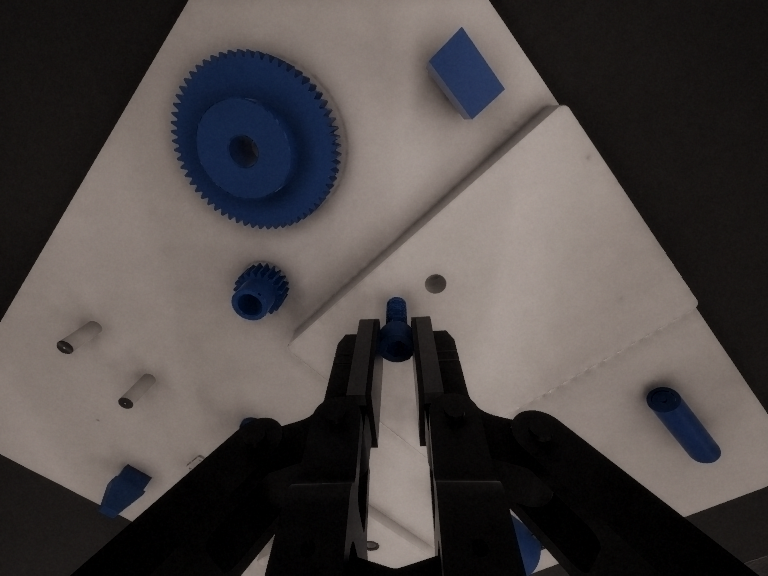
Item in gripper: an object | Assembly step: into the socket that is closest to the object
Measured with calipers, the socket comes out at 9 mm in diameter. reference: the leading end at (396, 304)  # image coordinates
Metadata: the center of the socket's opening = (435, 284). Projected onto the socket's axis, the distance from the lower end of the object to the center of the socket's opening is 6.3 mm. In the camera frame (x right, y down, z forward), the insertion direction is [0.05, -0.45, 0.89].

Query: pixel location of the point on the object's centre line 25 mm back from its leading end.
(395, 343)
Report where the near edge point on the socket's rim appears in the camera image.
(435, 274)
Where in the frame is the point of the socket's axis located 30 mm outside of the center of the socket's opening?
(442, 321)
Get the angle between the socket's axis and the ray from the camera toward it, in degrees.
26 deg
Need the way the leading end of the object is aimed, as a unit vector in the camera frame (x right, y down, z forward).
[0.04, -0.51, 0.86]
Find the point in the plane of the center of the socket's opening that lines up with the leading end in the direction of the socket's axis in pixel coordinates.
(396, 297)
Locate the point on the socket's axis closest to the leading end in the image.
(436, 290)
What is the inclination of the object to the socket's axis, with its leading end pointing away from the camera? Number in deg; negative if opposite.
-4
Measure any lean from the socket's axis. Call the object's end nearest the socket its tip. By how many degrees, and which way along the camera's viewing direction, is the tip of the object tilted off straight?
4° toward the camera
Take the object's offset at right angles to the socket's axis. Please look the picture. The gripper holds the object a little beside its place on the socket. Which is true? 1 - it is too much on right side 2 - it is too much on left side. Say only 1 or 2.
2
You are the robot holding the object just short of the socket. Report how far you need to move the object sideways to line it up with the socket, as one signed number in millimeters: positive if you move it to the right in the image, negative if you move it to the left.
+17.1 mm
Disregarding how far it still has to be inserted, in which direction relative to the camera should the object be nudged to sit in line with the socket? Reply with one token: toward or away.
toward
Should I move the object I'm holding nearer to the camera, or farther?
I should move it nearer.
